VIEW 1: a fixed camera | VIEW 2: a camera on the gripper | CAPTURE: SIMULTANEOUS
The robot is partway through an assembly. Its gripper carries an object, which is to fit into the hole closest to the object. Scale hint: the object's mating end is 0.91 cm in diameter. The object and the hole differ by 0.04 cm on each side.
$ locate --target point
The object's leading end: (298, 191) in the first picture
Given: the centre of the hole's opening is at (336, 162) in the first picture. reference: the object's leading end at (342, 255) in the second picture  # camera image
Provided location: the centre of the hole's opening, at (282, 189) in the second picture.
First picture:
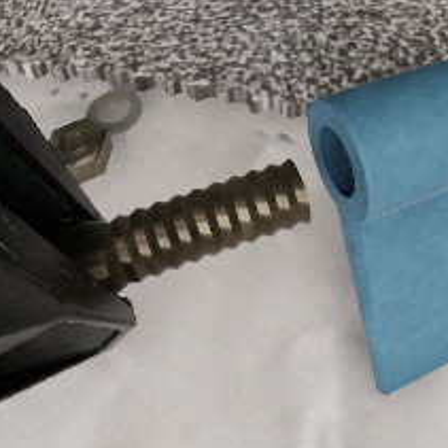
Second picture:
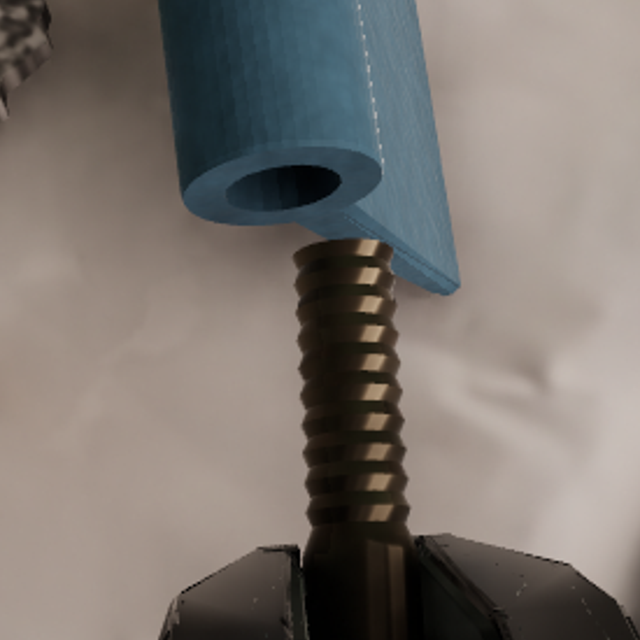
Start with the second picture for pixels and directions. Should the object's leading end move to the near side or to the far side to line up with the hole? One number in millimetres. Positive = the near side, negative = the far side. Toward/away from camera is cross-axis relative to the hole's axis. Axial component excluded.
-2.5

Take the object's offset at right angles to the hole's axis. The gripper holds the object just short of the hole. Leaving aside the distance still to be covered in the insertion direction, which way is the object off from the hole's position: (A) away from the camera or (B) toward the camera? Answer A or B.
B

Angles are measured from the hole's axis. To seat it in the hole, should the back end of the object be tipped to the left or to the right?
right

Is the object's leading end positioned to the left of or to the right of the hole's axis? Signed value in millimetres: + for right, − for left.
+4.2

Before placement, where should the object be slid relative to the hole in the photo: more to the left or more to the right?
It should be slid more to the left.
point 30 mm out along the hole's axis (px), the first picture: (117, 250)
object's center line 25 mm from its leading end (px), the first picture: (98, 260)
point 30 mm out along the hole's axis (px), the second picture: (329, 537)
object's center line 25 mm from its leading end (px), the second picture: (360, 560)
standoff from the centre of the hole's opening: 7.4 mm
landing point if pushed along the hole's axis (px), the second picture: (330, 170)
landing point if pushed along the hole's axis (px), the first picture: (352, 170)

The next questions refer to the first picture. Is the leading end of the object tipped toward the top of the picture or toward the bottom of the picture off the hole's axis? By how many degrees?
down, 4 degrees
